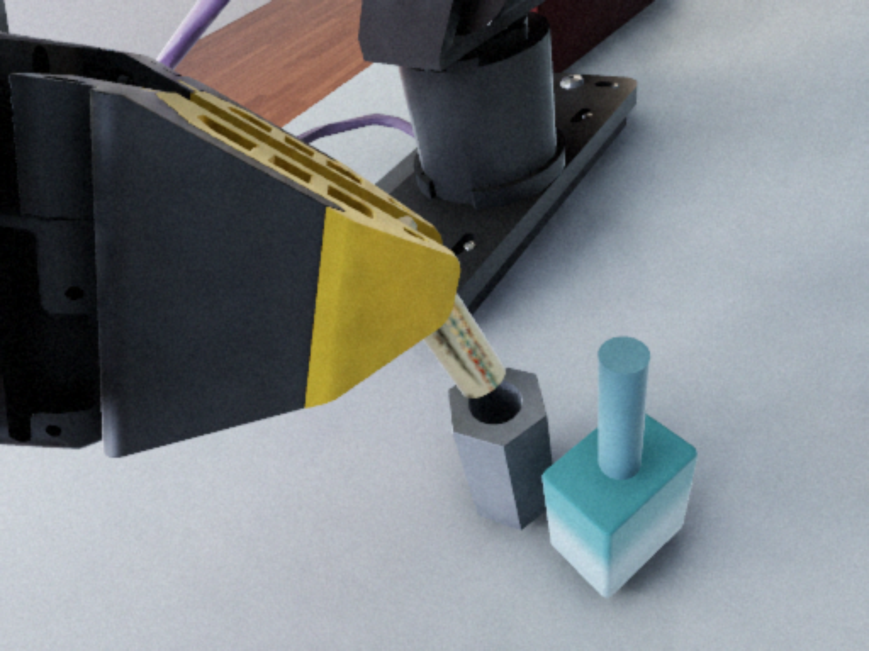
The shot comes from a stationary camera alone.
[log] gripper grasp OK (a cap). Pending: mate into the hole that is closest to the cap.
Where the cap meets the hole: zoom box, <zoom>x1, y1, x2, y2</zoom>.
<zoom>420, 290, 590, 460</zoom>
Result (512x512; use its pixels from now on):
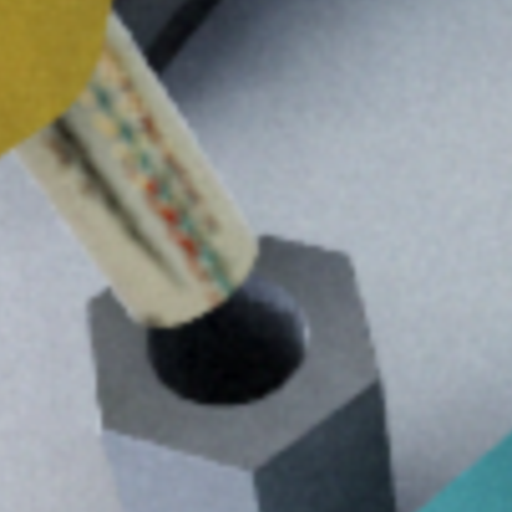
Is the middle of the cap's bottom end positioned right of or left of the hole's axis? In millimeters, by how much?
Left, 1.8 mm
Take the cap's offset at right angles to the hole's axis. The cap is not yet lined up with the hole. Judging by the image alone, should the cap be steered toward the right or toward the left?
Toward the right
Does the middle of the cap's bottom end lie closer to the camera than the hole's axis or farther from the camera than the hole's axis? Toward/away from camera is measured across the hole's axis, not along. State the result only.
Farther
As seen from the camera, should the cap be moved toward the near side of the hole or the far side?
near
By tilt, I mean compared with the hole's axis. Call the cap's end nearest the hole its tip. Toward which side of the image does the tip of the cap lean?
Right
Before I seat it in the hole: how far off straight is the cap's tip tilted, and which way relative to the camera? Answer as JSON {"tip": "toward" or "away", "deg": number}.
{"tip": "toward", "deg": 16}
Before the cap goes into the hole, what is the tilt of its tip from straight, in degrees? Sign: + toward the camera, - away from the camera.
+16°
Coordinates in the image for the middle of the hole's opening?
(227, 338)
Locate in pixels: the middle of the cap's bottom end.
(191, 272)
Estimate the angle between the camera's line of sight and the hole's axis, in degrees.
37°
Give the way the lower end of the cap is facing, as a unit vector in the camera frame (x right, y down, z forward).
[0.52, 0.74, 0.42]
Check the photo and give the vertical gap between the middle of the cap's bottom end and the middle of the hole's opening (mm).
6.1 mm
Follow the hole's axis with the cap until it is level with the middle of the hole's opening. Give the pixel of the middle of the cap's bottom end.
(201, 317)
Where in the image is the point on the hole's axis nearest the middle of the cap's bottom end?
(217, 293)
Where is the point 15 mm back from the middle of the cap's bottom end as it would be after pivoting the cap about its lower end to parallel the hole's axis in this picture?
(164, 150)
